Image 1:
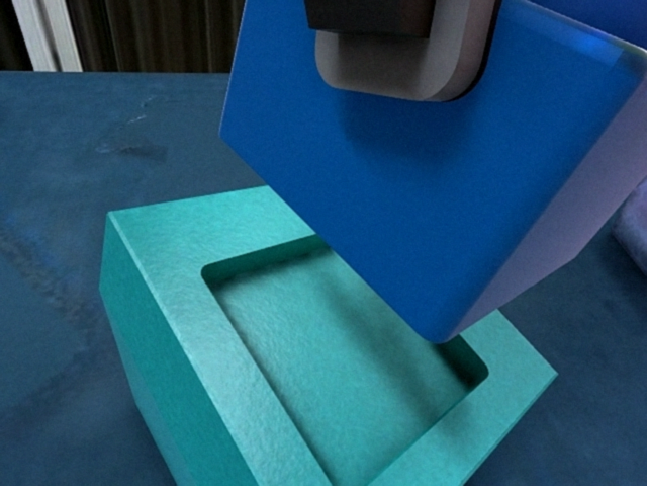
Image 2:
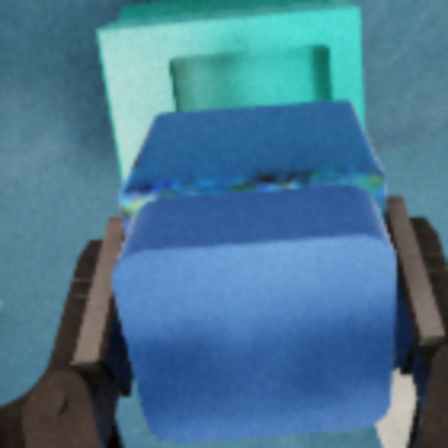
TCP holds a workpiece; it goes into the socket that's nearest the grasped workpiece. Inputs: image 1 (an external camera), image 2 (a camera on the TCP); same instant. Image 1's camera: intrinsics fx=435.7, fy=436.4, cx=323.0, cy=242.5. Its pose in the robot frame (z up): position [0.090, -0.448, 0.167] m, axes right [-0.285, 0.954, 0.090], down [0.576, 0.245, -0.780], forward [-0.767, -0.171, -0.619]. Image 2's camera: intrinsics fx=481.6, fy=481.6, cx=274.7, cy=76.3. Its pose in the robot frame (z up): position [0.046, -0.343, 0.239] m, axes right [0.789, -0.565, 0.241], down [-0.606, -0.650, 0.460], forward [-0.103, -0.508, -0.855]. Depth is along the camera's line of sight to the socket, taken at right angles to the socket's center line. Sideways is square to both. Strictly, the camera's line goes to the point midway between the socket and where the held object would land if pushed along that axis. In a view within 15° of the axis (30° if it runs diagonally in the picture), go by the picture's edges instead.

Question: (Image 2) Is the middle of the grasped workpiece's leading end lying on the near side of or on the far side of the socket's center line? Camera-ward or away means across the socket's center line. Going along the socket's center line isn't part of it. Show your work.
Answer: Image 2: leading end at [260, 191], socket at [256, 126]
Image 1: leading end at [406, 197], socket at [355, 323]
Let g be the gap along the axis, d the offset away from image 2's camera, and s the offset to the right in image 2
s ≈ 0.7 mm
In image 2 it looks 21.9 mm out along the axis: 0.33 g + 0.95 d = 21.9
In image 1 it looks 29.7 mm out along the axis: 0.69 g + 0.26 d - 0.67 s = 29.7
Solving: g = 40.3 mm, d = 9.0 mm
Final answer: Far side

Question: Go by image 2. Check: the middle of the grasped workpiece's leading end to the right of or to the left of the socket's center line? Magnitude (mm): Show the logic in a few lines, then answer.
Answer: Leading end at [260, 191], socket at [256, 126]
Gap along the axis ≈ 40.0 mm
Pushed straight in, it lands at [258, 147]
Its miss has a component of 1.7 px right
Scale that way ≈ 2.38 px/mm
Offset = 1.7 / 2.38 = 0.7 mm
Final answer: 0.7 mm right

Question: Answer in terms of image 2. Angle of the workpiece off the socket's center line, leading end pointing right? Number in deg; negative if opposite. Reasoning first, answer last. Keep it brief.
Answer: Leading end at [260, 191]
50 mm back along its center line: [261, 310]
If it were straight, that would be at [263, 286]
The difference has a component of 2.8 px left
At about 4.12 px/mm, that's 2.8 / 4.12 = 0.7 mm
Its back end leans asin(0.7 / 50) = 1° that way, so its leading end points right
Final answer: +1

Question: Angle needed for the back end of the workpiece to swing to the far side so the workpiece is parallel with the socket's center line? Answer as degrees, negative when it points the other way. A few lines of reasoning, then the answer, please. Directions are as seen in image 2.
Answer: If it were straight, the workpiece would be seen about 26° from end-on
It's seen about 35° from end-on
Its back end leans 35 - 26 = 9° to the far side, so its leading end points to the near side
Final answer: -9

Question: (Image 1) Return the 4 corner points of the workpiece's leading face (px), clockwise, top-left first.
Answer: [212, 131], [393, 126], [578, 256], [433, 351]

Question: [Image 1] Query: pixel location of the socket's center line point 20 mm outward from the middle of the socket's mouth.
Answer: [390, 280]

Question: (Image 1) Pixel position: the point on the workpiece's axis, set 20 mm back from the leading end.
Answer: [448, 116]

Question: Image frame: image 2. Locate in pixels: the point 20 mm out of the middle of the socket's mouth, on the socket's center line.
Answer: [256, 144]

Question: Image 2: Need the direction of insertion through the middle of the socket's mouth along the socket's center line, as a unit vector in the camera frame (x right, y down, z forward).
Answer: [-0.05, -0.23, 0.97]

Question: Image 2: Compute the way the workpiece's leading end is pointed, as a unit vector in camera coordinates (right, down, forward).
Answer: [-0.04, -0.37, 0.93]

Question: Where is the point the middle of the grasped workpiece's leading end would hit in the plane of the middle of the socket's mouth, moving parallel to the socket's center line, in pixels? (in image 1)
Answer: [335, 298]
